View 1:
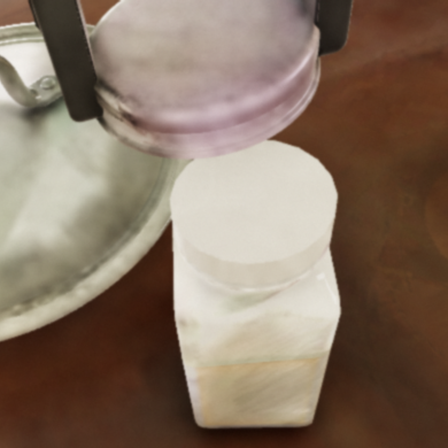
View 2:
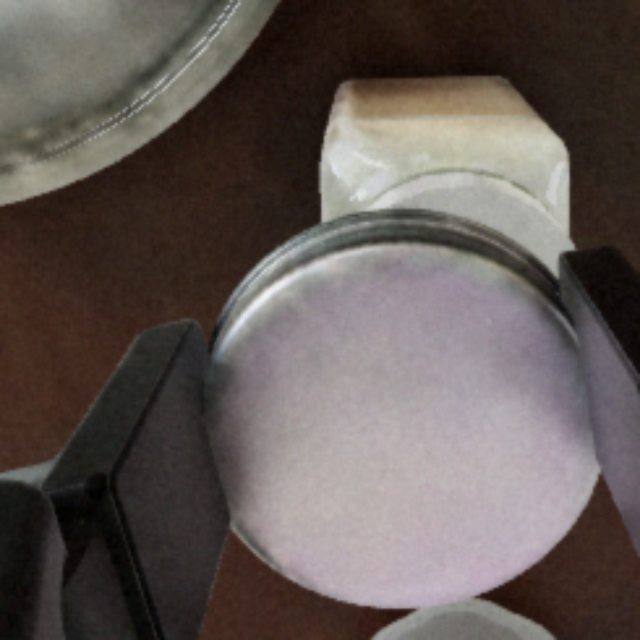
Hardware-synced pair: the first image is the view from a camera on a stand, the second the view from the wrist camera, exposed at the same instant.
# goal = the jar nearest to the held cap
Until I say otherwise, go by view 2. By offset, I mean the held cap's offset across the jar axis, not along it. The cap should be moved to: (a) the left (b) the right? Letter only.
b
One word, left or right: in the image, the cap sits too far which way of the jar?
left
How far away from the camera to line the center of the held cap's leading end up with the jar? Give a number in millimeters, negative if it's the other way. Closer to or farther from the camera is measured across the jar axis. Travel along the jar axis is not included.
4.8
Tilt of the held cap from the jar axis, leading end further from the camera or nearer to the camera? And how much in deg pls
Nearer, 1 deg
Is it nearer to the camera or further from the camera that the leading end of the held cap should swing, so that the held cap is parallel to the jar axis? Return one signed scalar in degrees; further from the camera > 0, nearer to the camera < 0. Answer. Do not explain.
1
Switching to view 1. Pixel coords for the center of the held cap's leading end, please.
(200, 79)
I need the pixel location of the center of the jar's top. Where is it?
(251, 196)
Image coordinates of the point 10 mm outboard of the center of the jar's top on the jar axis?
(251, 167)
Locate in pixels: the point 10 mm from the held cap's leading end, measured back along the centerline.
(196, 35)
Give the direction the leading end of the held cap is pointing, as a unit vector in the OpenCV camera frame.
[0.21, 0.53, 0.82]
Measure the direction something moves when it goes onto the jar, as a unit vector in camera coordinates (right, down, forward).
[0.19, 0.55, 0.81]
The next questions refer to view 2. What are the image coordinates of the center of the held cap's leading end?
(399, 392)
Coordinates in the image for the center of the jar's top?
(459, 313)
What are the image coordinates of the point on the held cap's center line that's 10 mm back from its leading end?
(400, 435)
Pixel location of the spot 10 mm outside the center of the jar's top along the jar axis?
(465, 340)
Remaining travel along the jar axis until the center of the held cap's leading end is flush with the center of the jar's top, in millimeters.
32.8 mm
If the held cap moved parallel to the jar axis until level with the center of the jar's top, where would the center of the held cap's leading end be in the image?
(392, 292)
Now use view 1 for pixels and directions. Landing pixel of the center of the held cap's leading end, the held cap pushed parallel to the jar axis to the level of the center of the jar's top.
(208, 189)
